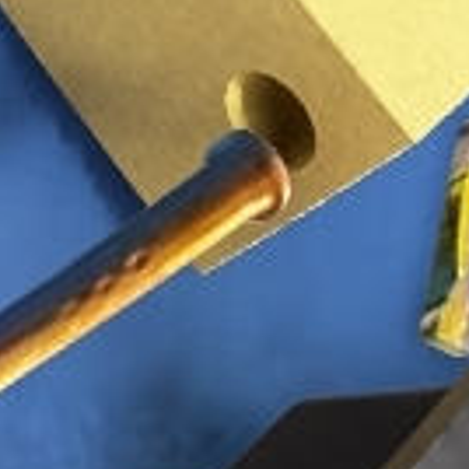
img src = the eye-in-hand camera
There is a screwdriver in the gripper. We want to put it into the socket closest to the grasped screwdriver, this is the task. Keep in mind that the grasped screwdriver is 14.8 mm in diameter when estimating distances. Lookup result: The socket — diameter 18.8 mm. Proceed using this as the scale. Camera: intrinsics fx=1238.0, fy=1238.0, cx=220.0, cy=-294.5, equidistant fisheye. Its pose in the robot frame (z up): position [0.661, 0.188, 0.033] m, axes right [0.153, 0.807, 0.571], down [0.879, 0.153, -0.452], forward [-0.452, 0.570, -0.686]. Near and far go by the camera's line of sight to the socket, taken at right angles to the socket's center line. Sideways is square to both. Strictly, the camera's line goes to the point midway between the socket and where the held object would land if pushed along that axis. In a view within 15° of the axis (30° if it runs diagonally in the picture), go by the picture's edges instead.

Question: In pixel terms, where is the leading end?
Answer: [266, 163]
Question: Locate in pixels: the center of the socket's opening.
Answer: [270, 122]
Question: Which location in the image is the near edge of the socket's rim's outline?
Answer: [299, 98]
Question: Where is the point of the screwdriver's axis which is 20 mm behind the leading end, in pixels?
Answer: [170, 233]
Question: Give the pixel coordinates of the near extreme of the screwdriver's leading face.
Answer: [283, 150]
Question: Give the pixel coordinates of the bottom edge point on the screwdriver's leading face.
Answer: [295, 200]
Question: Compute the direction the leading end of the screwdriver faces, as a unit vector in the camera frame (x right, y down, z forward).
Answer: [0.73, -0.36, 0.58]
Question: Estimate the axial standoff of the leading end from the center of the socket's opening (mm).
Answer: 7.7
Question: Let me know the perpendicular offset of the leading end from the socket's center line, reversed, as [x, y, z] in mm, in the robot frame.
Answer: [-3.8, -1.9, -3.5]
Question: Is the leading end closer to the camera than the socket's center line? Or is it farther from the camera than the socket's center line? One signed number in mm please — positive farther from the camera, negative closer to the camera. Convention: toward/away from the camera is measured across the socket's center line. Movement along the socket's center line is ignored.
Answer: -2.5
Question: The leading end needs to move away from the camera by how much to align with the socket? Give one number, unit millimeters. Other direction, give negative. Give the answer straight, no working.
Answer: 2.5
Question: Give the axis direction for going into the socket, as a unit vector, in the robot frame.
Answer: [-0.45, 0.89, 0.00]
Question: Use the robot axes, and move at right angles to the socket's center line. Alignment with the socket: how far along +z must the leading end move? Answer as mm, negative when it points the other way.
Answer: -3.5
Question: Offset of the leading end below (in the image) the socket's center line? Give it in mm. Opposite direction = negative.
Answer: 4.9
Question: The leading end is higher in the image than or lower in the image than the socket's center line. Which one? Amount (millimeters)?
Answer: 4.9 mm lower
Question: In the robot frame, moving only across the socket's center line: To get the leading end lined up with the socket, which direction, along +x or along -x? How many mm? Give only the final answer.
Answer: 3.8 mm -x
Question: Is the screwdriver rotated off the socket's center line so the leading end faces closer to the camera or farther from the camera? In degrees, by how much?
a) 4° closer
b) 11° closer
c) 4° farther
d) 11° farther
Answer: b
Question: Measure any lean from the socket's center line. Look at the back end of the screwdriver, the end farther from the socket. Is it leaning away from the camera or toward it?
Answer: Away
